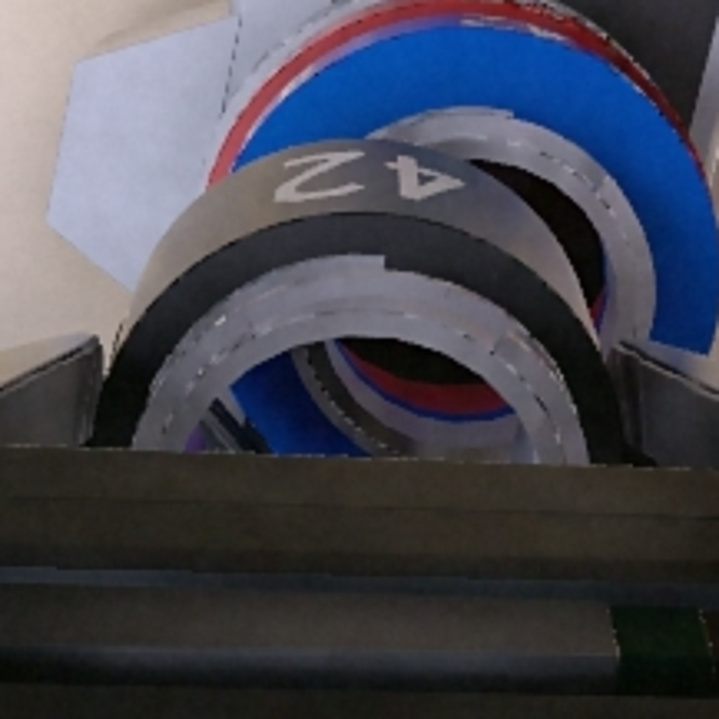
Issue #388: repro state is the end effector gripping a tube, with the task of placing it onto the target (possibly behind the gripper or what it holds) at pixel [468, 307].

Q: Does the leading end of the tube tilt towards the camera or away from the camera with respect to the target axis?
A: towards
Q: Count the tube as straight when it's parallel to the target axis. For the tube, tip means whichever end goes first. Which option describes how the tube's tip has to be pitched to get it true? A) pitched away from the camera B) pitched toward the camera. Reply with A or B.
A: A
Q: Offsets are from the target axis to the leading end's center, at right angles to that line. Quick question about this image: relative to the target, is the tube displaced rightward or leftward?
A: It's displaced leftward.
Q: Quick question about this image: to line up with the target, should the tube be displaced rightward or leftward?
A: It should be displaced rightward.
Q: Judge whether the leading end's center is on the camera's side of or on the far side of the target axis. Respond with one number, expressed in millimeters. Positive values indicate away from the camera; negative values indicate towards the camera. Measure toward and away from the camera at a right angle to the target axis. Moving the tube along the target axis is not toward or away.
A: 3.2
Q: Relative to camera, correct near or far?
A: Near
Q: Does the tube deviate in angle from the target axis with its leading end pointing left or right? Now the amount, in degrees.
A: 0°
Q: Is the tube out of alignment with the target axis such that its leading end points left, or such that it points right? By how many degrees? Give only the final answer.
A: 0°
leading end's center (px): (359, 361)
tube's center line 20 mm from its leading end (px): (359, 438)
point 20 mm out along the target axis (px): (478, 359)
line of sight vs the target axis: 15°
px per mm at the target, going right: 9.0
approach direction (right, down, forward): [-0.05, -0.21, 0.98]
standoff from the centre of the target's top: 7.2 mm
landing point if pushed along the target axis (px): (359, 342)
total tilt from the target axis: 5°
